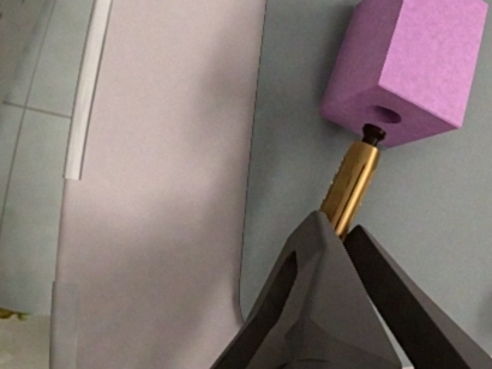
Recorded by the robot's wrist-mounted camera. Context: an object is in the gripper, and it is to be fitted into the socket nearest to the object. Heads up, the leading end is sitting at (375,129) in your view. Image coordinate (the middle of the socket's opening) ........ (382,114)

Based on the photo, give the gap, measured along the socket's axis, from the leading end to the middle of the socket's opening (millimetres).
6

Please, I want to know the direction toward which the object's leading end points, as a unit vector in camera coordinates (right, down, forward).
[0.42, -0.86, 0.29]

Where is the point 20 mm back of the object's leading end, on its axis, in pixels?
(349,186)

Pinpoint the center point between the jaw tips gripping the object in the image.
(327,232)

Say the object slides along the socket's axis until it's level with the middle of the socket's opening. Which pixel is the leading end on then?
(380,111)

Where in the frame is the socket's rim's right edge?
(401,120)

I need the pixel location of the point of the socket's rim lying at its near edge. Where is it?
(384,107)
